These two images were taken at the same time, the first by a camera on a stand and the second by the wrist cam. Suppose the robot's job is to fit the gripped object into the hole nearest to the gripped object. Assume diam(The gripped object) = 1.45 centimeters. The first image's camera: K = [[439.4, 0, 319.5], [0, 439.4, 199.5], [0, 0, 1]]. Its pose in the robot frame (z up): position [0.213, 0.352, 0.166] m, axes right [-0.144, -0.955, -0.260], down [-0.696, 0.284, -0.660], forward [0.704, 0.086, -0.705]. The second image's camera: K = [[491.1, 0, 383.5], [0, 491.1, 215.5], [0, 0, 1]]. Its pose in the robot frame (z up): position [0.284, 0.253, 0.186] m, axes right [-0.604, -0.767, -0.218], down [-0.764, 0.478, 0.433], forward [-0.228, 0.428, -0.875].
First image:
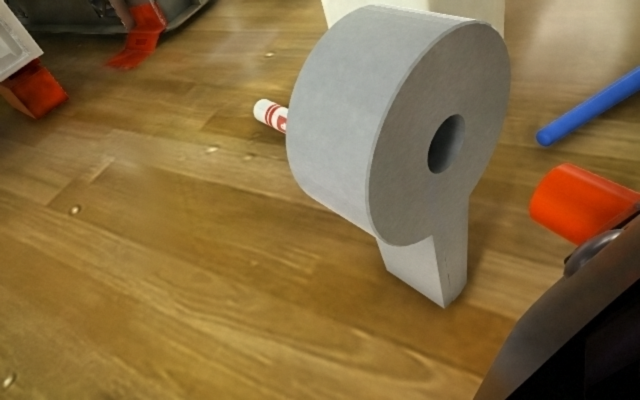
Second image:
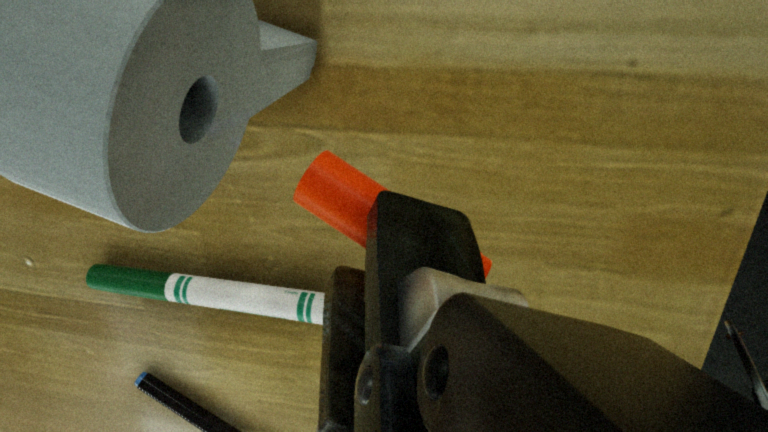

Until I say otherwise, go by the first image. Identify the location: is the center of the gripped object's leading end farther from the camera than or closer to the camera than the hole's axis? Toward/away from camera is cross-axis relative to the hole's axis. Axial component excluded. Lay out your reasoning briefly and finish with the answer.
The first image: leading end at [551, 193], hole at [447, 144]
The second image: leading end at [310, 175], hole at [199, 110]
Let g be the gap along the axis, d the offset away from the first image's camera, and s the offset downward in the first image
s ≈ 1.5 mm
In the first image it looks 25.0 mm out along the axis: 0.89 g + 0.46 d = 25.0
In the second image it looks 5.3 mm across the axis (down is positive): -0.91 d + 0.41 s = 5.3
Solving: g = 30.8 mm, d = -5.1 mm
So: Closer
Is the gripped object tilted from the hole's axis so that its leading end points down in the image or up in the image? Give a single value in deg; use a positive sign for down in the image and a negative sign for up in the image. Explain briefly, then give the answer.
Leading end at [551, 193]
10 mm back along its center line: [595, 214]
If it were straight, that would be at [600, 212]
The difference has a component of 3.9 px down in the image
At about 5.01 px/mm, that's 3.9 / 5.01 = 0.8 mm
Its back end leans asin(0.8 / 10) = 5° that way, so its leading end points up in the image
So: -5
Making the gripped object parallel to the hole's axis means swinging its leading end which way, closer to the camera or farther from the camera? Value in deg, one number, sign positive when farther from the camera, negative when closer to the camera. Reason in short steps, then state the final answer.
Leading end at [551, 193]
10 mm back along its center line: [595, 214]
If it were straight, that would be at [600, 212]
The difference has a component of 1.9 px closer to the camera
At about 0.94 px/mm, that's 1.9 / 0.94 = 2.0 mm
Its back end leans asin(2.0 / 10) = 12° that way, so its leading end points farther from the camera
So: -12
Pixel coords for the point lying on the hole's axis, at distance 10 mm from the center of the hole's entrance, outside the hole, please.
[479, 157]
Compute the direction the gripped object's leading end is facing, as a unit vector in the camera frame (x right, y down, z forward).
[-0.49, -0.45, 0.75]
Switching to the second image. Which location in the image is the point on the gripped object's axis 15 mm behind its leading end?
[363, 210]
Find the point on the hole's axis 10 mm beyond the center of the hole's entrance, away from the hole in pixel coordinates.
[238, 124]
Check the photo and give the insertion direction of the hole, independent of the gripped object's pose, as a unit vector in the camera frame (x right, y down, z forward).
[-0.93, -0.35, 0.06]
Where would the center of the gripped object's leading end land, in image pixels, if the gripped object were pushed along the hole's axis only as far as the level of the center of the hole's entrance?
[191, 130]
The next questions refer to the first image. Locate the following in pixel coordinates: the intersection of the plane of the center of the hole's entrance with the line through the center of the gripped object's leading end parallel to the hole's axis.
[436, 146]
